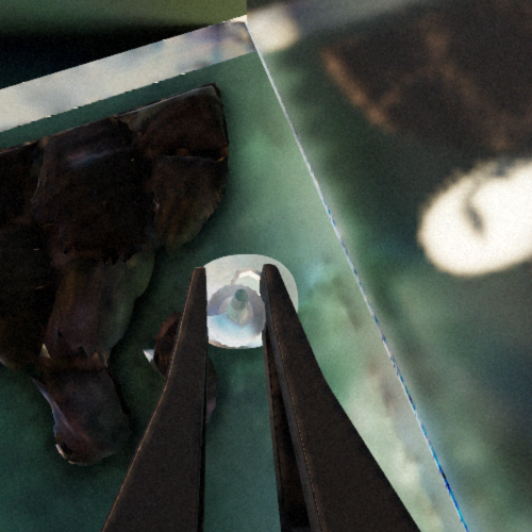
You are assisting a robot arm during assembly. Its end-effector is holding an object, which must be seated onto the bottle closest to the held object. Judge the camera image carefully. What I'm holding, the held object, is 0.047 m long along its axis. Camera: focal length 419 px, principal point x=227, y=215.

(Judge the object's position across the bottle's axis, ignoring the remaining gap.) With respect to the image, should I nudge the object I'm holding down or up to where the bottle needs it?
up
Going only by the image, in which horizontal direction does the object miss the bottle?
Leftward
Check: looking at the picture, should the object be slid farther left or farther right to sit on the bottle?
Farther right
